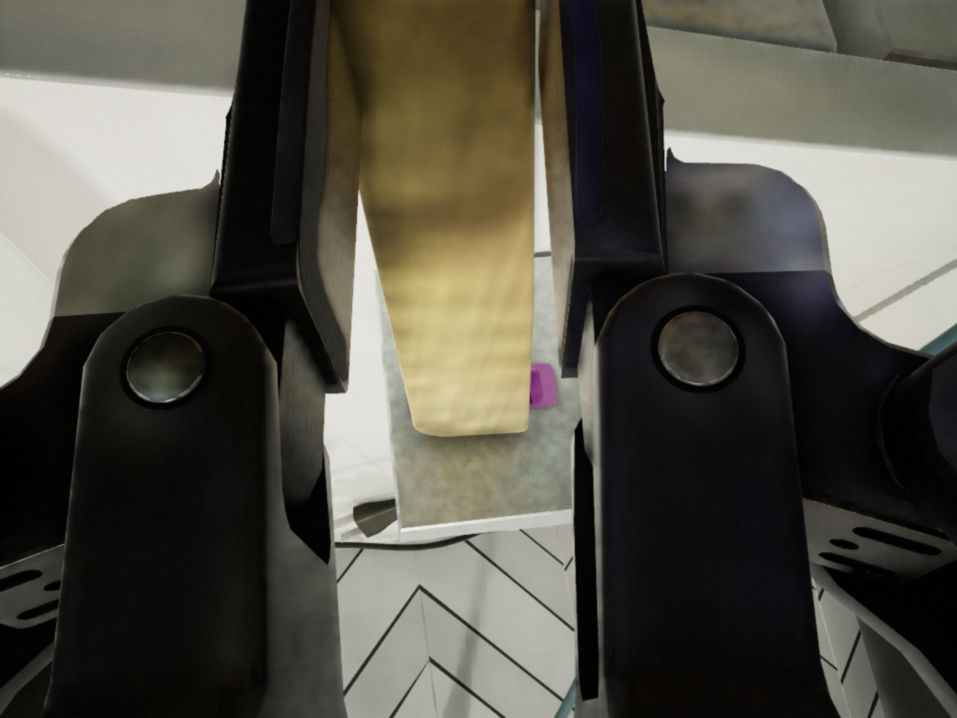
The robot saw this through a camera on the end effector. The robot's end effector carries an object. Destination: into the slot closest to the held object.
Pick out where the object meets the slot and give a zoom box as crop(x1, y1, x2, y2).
crop(330, 290, 610, 570)
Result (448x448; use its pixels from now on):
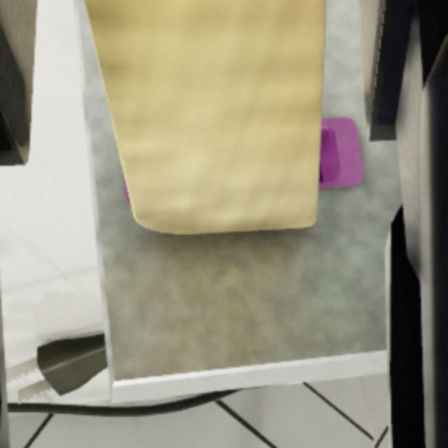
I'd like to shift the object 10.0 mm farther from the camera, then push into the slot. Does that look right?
No. Swing the object's back end 5° right, pivoting on its leading end. Roll it 5° counterclockwise, as seen from its back end. Then make that move, and guide it straight in.
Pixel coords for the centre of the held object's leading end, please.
(224, 215)
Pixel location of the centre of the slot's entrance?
(243, 161)
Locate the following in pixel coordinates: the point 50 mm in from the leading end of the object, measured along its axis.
(221, 113)
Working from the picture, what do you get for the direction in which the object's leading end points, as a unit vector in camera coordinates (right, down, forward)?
[0.00, 0.33, 0.94]
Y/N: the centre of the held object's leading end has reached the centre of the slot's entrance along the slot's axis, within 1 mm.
Yes
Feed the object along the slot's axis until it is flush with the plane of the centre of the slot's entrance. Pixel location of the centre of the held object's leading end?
(223, 216)
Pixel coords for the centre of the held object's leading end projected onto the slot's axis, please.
(243, 159)
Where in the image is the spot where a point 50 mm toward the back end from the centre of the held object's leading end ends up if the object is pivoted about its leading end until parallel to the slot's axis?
(255, 116)
